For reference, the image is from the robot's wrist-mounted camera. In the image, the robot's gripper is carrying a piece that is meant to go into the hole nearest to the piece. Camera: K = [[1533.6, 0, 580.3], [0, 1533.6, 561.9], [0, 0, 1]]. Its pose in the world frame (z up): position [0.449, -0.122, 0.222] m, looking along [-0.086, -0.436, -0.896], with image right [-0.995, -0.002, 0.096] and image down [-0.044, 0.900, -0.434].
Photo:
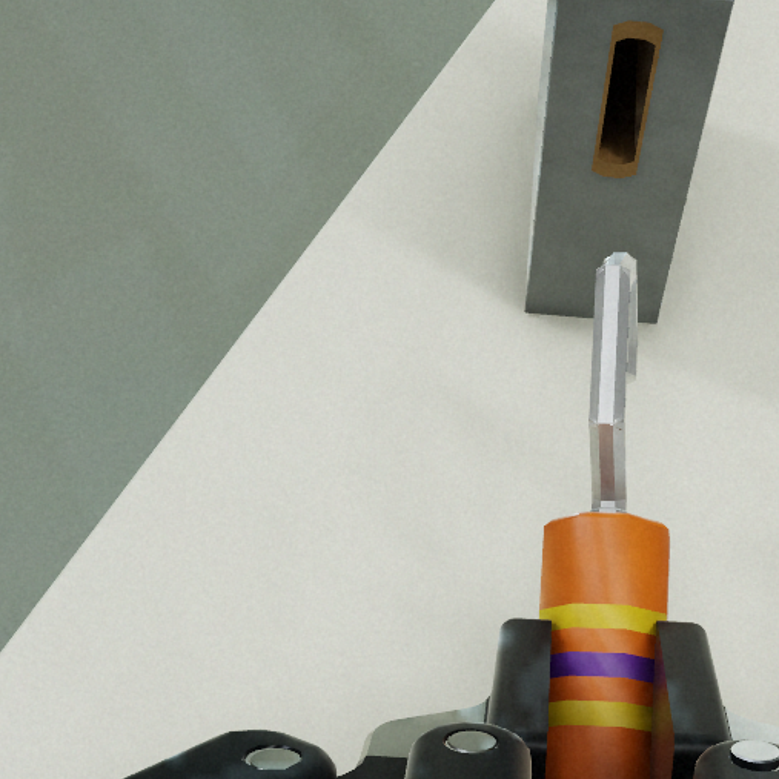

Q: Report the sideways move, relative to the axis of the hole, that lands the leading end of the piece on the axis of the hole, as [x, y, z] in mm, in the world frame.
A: [-0.1, 0.0, -0.4]
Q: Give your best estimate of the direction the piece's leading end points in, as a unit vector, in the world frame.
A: [-0.03, -0.98, 0.21]
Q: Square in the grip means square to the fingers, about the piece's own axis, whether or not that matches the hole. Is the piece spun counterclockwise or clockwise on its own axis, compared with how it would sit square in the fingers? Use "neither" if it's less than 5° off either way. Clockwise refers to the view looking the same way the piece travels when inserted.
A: counterclockwise
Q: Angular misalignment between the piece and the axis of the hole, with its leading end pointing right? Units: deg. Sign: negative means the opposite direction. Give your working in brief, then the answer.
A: Leading end at [620, 253]
50 mm back along its center line: [604, 614]
If it were straight, that would be at [610, 587]
The difference has a component of 5.3 px left
At about 8.03 px/mm, that's 5.3 / 8.03 = 0.7 mm
Its tail end leans asin(0.7 / 50) = 1° that way, so its leading end points right
Final answer: +1
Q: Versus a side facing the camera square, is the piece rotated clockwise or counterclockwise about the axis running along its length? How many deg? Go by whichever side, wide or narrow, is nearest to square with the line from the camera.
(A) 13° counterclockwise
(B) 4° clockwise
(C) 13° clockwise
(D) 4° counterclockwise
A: D
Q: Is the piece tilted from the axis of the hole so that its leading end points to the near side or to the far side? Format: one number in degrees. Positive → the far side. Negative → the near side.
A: -12
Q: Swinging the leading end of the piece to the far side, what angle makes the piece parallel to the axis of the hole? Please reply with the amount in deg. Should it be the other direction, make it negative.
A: +12
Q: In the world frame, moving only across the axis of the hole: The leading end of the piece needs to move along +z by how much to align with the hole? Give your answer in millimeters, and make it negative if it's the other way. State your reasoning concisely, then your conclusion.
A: Move right ≈ 0.0 mm, along [-0.99, 0.03, 0.10]
Move to the far side ≈ 0.4 mm, along [-0.10, 0.00, -0.99]
z: 0.0 × 0.1 + 0.4 × -0.99 = -0.4 mm
Final answer: -0.4
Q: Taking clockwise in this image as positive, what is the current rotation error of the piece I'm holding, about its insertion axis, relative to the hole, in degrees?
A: -9°
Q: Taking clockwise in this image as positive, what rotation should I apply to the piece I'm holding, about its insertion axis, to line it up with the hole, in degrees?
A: +9°
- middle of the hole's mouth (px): [625, 104]
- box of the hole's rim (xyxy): [597, 36, 656, 165]
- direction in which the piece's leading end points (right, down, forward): [0.05, -0.97, 0.24]
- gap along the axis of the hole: 26.7 mm
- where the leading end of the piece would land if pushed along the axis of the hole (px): [625, 102]
